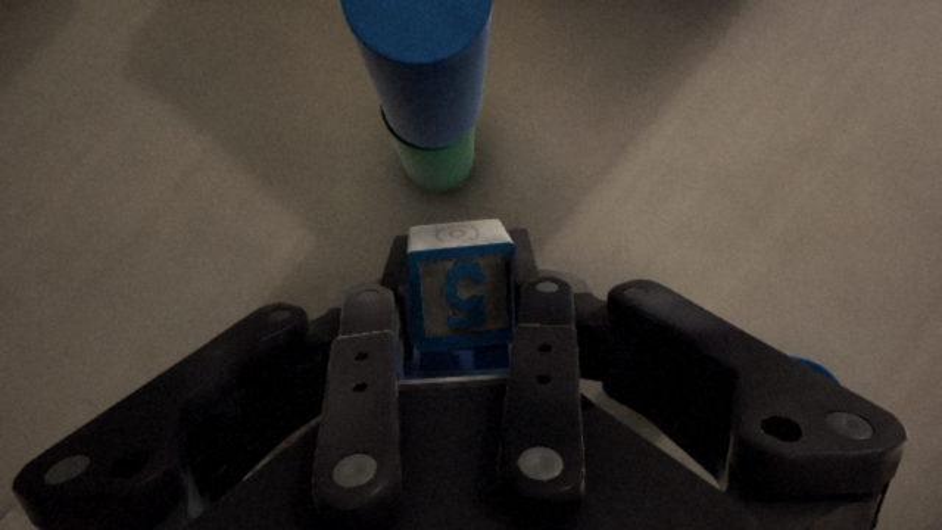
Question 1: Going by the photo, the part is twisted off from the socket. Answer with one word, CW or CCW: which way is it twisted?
CCW

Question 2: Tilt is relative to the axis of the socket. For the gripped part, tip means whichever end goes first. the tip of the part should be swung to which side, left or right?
left

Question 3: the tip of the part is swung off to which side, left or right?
right

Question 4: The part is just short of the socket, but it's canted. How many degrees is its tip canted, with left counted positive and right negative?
-2.9°

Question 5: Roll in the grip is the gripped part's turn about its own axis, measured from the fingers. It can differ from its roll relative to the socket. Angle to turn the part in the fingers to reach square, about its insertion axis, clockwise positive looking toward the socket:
+5.4°

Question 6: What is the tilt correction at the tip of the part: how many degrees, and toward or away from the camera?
12.7° away from the camera

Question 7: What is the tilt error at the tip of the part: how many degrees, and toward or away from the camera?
12.7° toward the camera

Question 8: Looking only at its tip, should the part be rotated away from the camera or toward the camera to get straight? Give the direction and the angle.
Away from the camera, 12.7°

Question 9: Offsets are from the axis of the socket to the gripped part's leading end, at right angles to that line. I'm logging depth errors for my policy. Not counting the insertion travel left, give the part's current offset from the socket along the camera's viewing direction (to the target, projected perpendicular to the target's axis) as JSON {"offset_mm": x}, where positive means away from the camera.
{"offset_mm": -2.6}

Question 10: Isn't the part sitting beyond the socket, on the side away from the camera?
No

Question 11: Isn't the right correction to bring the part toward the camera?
No
